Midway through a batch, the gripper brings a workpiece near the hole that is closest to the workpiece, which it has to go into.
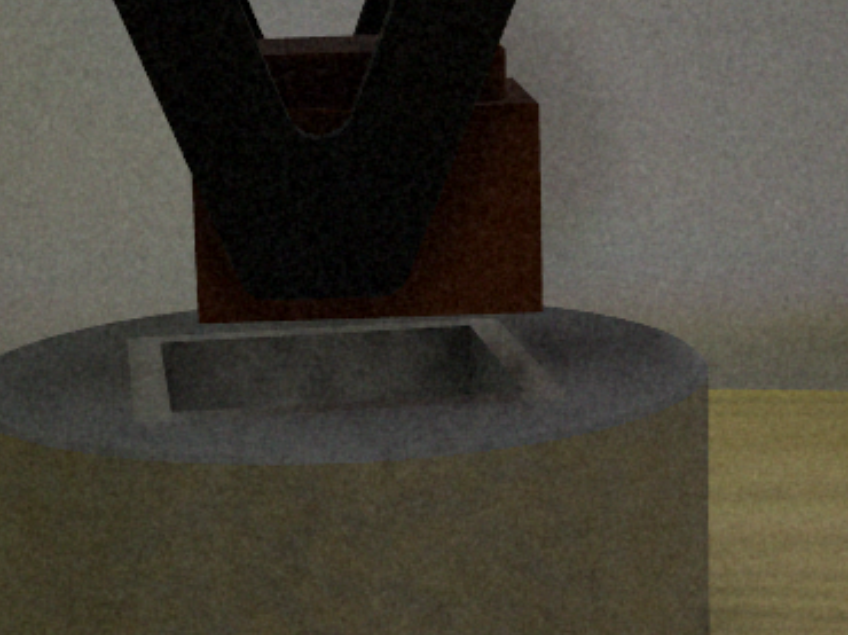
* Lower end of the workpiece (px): (367, 290)
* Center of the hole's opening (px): (331, 365)
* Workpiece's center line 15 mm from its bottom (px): (363, 138)
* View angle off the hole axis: 78°
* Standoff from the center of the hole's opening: 7 mm
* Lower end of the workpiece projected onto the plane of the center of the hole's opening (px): (370, 359)
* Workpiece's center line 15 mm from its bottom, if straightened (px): (362, 138)
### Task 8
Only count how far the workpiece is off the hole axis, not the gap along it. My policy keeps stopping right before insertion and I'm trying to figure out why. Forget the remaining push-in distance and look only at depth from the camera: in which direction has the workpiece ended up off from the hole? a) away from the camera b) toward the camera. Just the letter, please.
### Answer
a
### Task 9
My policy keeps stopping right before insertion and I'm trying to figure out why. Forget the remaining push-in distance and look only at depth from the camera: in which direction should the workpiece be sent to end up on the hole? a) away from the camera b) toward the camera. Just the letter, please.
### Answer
b
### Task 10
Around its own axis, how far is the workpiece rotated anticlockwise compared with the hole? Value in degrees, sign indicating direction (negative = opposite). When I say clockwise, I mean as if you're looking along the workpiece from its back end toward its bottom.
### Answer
-6
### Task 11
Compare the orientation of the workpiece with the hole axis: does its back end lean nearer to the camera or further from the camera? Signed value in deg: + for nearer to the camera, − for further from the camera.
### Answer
-1
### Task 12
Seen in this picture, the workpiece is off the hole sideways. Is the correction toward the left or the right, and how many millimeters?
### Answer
Toward the left, 4 mm
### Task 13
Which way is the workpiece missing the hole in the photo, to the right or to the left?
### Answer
It's missing it to the right.
